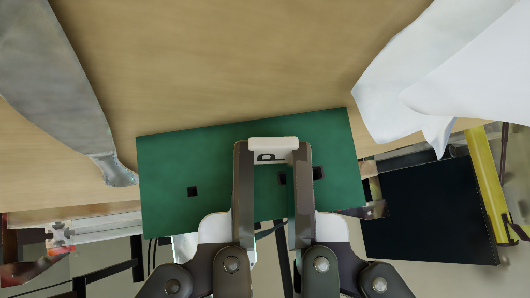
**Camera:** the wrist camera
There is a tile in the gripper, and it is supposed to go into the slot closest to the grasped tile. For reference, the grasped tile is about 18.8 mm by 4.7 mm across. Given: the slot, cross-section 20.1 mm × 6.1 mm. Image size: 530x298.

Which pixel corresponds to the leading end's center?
(270, 159)

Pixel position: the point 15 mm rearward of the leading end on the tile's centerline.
(272, 145)

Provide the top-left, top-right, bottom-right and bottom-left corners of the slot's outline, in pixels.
(278, 172), (320, 165), (322, 178), (280, 184)

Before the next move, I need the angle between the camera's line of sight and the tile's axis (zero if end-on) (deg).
20°

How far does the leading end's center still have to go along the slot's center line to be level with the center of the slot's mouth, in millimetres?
Hard to tell from nearly end-on: roughly 12 to 29 mm. A side view would help.

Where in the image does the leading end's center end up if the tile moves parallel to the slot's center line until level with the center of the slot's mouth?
(269, 166)

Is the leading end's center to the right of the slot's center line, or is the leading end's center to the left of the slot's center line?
Left

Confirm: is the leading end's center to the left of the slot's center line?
Yes

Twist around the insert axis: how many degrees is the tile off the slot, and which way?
6°, clockwise

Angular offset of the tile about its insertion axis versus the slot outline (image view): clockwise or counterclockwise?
clockwise

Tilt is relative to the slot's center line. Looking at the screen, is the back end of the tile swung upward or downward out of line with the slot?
upward

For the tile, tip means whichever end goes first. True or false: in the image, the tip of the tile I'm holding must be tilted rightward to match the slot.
True

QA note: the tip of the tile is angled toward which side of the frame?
Left

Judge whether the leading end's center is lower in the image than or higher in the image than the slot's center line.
Higher

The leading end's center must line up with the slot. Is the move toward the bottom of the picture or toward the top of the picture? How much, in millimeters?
Down, 4.3 mm
